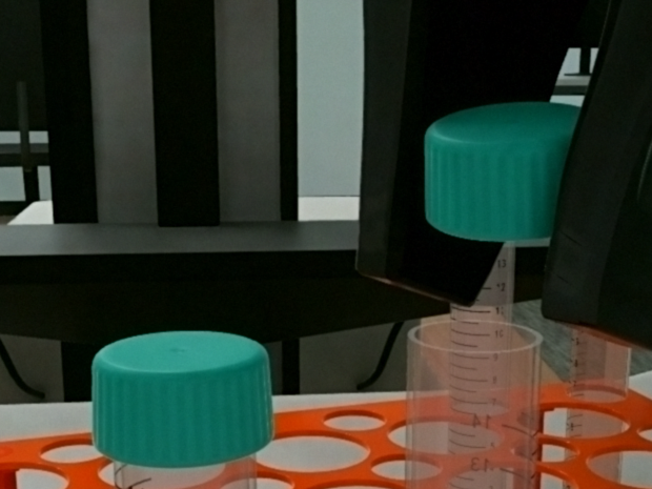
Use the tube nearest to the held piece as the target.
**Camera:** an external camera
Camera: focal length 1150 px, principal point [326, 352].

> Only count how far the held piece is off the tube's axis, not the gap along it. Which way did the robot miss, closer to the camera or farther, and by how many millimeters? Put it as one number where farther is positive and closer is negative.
-3.9 mm

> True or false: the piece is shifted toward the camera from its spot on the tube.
True

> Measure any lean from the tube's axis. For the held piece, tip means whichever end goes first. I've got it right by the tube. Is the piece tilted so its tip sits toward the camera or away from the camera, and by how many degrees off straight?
Tip away from the camera, 11°

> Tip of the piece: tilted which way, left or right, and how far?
4° to the right

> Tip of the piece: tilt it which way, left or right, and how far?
4° to the left

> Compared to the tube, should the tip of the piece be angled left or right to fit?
Left.

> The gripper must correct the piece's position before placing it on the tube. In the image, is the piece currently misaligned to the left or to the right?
To the right
